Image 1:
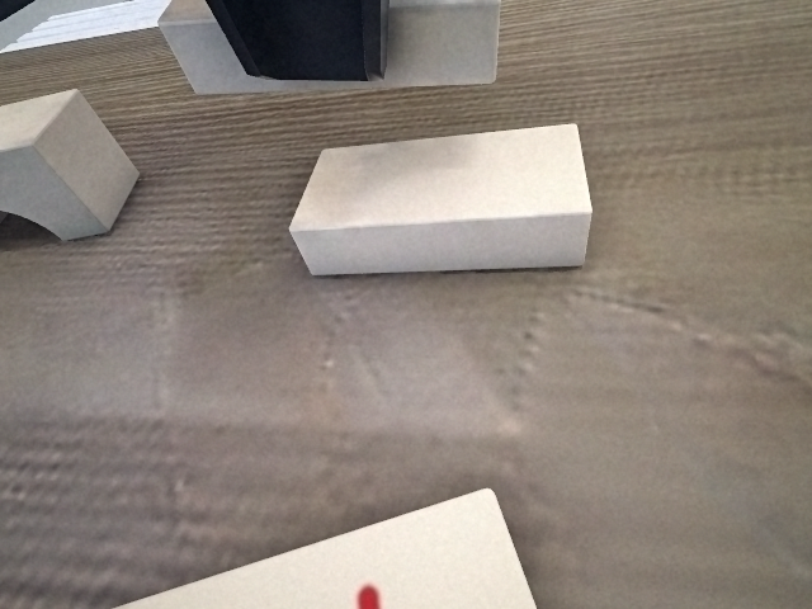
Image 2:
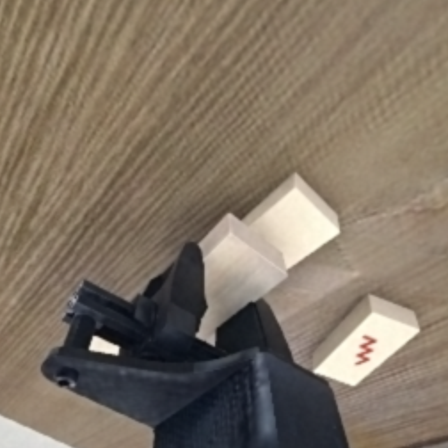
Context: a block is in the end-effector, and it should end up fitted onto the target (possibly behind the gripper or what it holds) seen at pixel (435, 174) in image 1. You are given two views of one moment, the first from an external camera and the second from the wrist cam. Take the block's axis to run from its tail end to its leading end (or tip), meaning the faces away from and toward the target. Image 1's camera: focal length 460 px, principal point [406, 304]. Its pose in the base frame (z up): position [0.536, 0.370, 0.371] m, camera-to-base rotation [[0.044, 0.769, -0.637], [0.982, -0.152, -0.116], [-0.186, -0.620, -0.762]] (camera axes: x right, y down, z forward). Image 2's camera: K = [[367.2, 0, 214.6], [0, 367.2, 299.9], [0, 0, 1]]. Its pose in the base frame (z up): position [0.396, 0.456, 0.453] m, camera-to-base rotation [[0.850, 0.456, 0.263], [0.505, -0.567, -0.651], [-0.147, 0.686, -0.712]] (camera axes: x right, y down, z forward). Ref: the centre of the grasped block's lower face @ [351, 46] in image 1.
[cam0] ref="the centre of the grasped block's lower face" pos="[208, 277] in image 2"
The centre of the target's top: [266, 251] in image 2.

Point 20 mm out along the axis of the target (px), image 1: [420, 82]
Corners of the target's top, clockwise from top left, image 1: [319, 147], [578, 121], [595, 212], [285, 230]
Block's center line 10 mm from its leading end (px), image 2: [208, 293]
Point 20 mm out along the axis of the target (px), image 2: [264, 278]
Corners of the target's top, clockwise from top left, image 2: [201, 267], [295, 186], [342, 232], [244, 300]
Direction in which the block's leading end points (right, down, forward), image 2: [-0.01, -0.70, 0.71]
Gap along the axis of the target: 0.0212 m
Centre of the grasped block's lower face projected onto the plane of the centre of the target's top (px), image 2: [215, 249]
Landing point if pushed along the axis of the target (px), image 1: [374, 136]
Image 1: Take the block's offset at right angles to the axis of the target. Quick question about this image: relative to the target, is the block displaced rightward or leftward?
It's displaced leftward.
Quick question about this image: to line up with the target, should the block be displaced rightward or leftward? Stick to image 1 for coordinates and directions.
It should be displaced rightward.
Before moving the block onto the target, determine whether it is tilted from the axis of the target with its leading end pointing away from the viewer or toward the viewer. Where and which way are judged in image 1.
Away
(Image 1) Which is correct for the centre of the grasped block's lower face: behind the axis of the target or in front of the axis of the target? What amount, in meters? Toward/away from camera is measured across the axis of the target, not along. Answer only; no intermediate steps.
Behind, 0.0210 m
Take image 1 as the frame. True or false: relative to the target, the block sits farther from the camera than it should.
True
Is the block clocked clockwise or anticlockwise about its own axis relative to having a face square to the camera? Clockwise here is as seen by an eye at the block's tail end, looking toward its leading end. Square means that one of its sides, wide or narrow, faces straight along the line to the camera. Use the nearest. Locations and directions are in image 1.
Clockwise
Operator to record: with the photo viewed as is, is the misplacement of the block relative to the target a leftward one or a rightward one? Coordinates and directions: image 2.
Leftward
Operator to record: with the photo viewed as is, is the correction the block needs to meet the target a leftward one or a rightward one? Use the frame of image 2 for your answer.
Rightward
